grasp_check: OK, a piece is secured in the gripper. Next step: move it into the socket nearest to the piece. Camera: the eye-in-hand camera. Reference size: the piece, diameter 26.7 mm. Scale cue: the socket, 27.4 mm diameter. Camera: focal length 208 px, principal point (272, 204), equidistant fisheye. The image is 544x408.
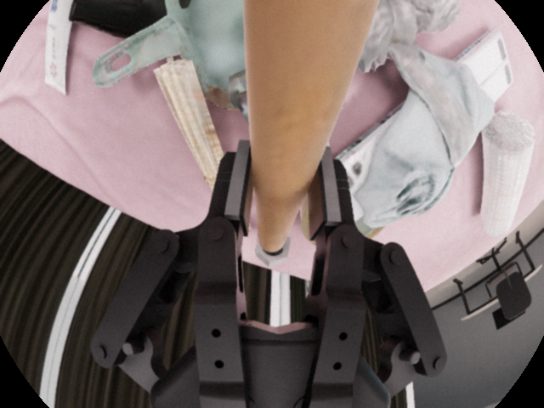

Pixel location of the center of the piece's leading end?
(271, 239)

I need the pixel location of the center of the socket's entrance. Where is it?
(273, 244)

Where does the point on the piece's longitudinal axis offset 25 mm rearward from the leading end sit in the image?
(272, 233)

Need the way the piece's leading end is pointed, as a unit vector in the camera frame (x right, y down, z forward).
[-0.04, 0.39, 0.92]

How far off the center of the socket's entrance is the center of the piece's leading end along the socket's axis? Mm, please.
Unclear at this size: probably 10 to 34 mm. A closer look would help.

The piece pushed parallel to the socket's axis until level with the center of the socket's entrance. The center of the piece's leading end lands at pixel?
(270, 245)

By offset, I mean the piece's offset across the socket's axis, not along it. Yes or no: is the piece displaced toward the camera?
Yes

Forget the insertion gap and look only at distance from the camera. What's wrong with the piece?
Too close to the camera.

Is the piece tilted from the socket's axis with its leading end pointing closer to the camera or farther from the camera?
Farther

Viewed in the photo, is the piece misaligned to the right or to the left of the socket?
Left

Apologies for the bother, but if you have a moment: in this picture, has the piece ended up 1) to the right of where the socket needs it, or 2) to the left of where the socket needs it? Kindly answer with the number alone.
2
